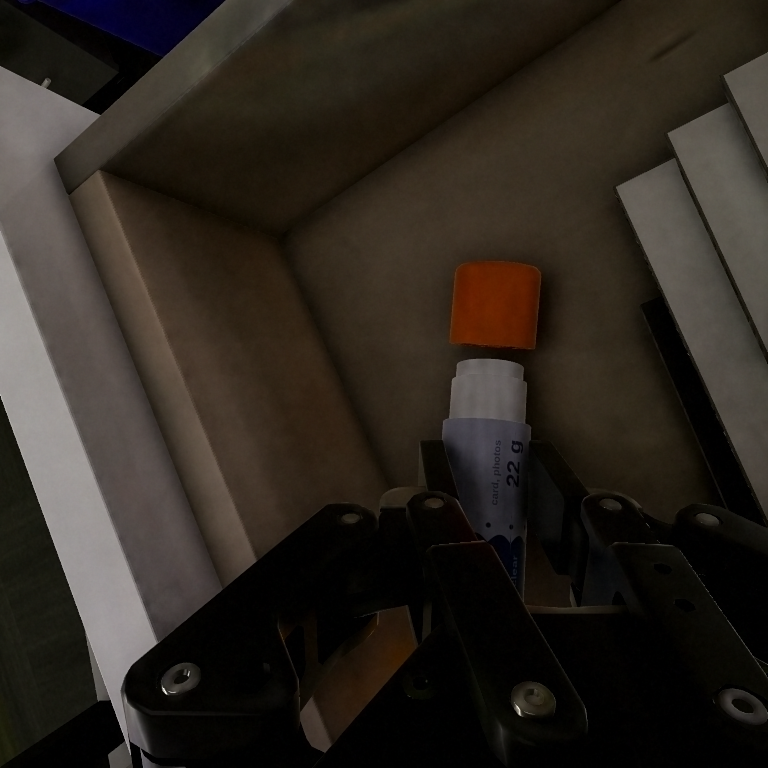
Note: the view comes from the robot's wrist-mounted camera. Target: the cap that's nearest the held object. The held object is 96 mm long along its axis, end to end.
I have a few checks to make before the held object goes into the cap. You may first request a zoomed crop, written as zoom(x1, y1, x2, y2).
zoom(330, 310, 590, 570)
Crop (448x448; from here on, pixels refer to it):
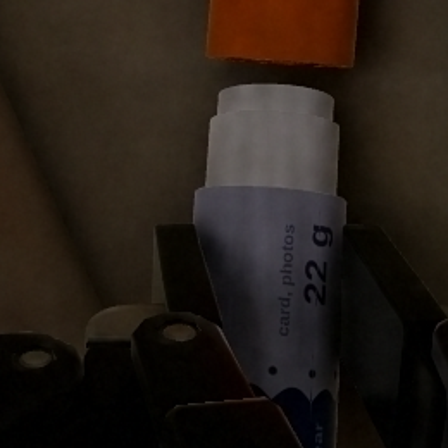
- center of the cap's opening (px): (278, 62)
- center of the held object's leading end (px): (275, 98)
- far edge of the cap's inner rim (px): (278, 63)
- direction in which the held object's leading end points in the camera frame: [0.09, -0.98, 0.19]
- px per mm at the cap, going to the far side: 0.1
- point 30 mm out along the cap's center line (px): (265, 223)
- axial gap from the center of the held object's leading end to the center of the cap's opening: 7 mm
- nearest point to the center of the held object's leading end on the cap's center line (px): (275, 97)
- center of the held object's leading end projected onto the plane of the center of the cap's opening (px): (278, 62)

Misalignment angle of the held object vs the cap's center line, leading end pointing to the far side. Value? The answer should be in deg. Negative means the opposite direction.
+14.4

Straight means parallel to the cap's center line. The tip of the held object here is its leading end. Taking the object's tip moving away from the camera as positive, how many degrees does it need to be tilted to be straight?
-14.4°

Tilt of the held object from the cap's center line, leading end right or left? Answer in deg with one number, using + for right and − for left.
-1.4
